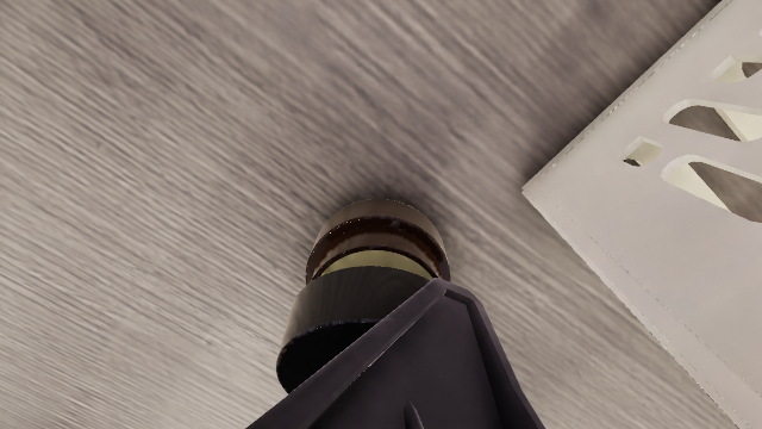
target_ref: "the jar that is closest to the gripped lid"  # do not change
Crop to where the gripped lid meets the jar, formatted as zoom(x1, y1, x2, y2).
zoom(220, 139, 510, 429)
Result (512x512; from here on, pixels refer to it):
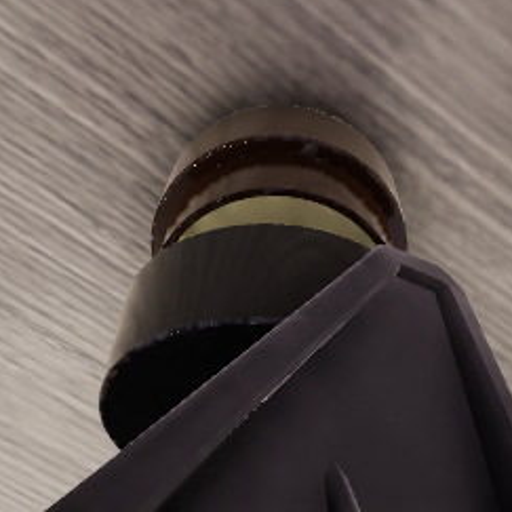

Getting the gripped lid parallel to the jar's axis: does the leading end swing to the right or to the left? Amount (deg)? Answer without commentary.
0°

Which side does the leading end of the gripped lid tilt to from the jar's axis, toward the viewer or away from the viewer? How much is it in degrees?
15° toward

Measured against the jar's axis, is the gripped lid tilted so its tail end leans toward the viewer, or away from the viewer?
away

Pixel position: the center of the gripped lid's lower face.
(274, 328)

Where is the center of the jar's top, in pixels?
(276, 299)

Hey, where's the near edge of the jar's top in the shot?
(282, 186)

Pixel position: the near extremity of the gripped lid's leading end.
(280, 222)

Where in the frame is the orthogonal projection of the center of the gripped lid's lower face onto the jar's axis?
(274, 328)

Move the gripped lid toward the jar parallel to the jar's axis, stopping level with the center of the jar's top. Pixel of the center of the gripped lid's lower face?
(276, 299)
